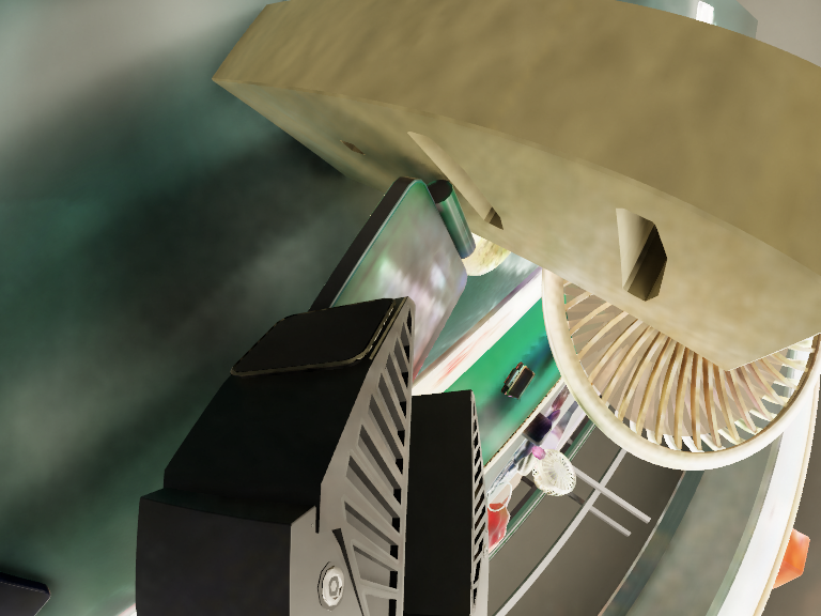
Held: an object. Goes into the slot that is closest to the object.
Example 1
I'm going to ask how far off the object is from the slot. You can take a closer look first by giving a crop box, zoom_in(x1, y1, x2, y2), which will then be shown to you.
zoom_in(310, 50, 610, 350)
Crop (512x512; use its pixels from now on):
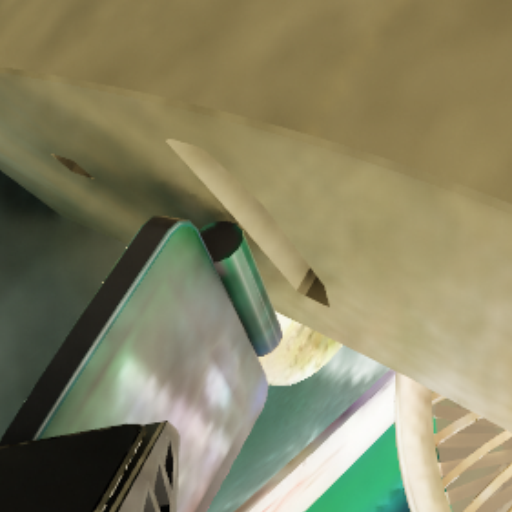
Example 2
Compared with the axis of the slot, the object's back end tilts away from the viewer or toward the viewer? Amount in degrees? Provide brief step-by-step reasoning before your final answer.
If it were straight, the object would be seen about 79° from end-on
It's seen about 61° from end-on
Its back end leans 79 - 61 = 18° toward the viewer, so its leading end points away from the viewer
Final answer: Toward, 18 deg
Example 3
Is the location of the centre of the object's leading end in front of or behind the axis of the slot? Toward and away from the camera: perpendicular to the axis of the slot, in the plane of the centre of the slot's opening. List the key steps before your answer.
Leading end at x=251, y=273, slot at x=269, y=238
Gap along the axis ≈ 3.8 mm
Pushed straight in, it lands at x=262, y=255
Its miss has a component of 18.1 px away from the viewer
Scale that way ≈ 1.42 px/mm
Offset = 18.1 / 1.42 = 12.7 mm
Final answer: Behind
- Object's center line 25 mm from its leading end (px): x=180, y=394
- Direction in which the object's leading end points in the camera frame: [0.49, -0.84, 0.25]
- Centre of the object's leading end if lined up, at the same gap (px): x=257, y=258
